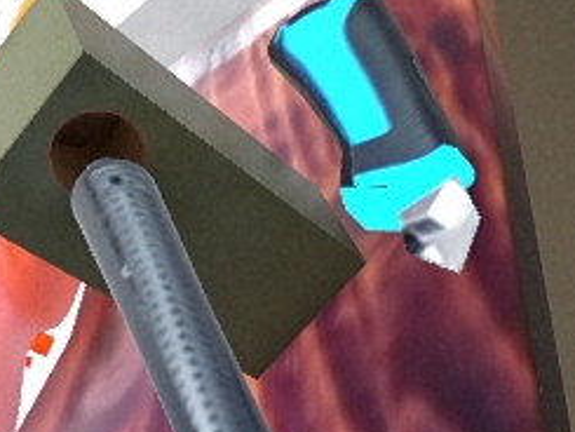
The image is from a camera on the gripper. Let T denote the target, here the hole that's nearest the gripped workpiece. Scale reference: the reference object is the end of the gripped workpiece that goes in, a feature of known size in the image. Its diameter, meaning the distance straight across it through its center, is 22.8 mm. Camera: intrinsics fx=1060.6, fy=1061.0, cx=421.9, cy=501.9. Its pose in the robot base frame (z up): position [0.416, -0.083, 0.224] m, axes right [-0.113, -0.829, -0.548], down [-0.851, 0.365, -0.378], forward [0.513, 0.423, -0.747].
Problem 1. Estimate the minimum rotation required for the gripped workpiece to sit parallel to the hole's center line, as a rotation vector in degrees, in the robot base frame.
[0, -1, -1]
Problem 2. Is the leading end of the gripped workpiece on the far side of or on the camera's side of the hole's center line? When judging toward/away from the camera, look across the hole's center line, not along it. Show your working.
Leading end at (108, 182), hole at (98, 156)
Gap along the axis ≈ 3.3 mm
Pushed straight in, it lands at (105, 176)
Its miss has a component of 20.7 px away from the camera
Scale that way ≈ 3.47 px/mm
Offset = 20.7 / 3.47 = 6.0 mm
Answer: Far side
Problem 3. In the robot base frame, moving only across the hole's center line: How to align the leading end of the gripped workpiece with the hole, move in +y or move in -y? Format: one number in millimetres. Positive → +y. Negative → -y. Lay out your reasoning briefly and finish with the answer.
Move right ≈ 0.2 mm, along [0.29, -0.83, -0.48]
Move away from the camera ≈ -6.0 mm, along [-0.16, 0.46, -0.87]
y: 0.2 × -0.83 + -6.0 × 0.46 = -2.9 mm
Answer: -2.9
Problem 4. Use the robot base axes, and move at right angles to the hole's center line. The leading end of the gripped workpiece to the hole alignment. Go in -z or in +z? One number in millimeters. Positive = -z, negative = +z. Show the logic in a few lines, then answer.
Move right ≈ 0.2 mm, along [0.29, -0.83, -0.48]
Move away from the camera ≈ -6.0 mm, along [-0.16, 0.46, -0.87]
z: 0.2 × -0.48 + -6.0 × -0.87 = 5.1 mm
Answer: -5.1
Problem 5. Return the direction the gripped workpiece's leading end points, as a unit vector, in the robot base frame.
[0.94, 0.34, -0.01]
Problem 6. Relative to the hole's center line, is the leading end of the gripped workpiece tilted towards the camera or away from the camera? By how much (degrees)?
Away, 1°
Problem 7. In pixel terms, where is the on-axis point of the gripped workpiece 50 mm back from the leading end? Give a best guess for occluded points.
(147, 280)
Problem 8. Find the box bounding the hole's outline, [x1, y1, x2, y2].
[49, 111, 146, 199]
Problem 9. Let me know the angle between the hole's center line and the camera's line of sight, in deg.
28°
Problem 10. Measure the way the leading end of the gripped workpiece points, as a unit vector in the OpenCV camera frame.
[-0.38, -0.67, 0.64]
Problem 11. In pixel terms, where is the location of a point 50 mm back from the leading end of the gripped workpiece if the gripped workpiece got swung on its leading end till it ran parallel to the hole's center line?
(148, 283)
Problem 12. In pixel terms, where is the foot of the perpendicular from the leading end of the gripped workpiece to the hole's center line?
(101, 162)
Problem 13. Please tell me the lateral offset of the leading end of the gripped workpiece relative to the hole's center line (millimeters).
6.0 mm
